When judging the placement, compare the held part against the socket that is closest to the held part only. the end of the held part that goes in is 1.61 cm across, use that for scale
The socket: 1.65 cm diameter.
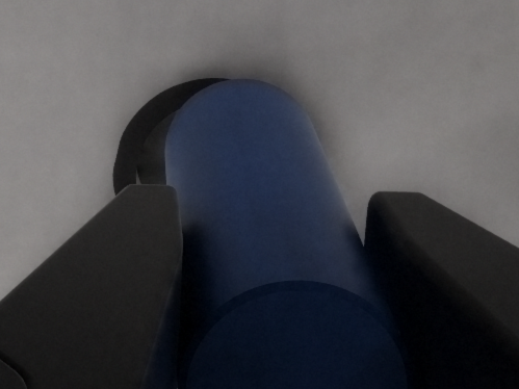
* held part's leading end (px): (240, 150)
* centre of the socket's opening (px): (212, 176)
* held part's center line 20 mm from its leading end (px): (258, 222)
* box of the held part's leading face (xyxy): [164, 77, 316, 221]
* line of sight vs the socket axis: 16°
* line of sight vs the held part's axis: 19°
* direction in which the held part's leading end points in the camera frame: [0.01, -0.22, 0.98]
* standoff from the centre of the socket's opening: 3.9 mm
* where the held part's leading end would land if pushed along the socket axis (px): (237, 141)
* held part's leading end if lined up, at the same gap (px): (214, 186)

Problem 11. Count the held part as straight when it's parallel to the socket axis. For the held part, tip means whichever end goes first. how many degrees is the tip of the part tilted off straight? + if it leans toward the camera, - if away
+5°

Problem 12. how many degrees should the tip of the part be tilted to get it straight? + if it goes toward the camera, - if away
-5°

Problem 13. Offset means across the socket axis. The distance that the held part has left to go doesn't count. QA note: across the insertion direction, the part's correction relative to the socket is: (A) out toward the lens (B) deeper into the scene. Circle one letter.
B
